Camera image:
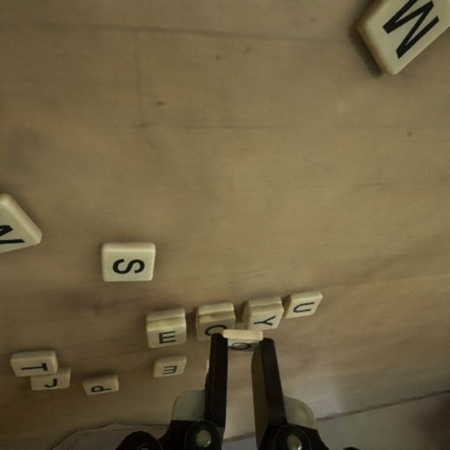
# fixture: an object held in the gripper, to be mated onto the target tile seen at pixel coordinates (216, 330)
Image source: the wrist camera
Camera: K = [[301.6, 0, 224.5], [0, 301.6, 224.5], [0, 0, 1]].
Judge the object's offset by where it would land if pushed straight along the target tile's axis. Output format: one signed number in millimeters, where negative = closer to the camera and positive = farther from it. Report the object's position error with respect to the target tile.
-6.8

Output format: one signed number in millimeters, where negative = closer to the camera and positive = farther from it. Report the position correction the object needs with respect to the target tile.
6.8

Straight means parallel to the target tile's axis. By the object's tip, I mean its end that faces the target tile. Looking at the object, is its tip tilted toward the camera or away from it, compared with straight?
toward

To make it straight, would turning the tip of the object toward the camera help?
No

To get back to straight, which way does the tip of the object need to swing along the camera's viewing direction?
Away from the camera

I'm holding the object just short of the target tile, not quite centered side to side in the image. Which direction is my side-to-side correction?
Leftward.

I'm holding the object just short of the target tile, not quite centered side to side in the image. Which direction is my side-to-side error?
Rightward.

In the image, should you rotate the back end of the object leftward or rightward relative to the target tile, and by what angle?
Rightward, 13°

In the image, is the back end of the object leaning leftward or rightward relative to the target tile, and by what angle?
Leftward, 13°
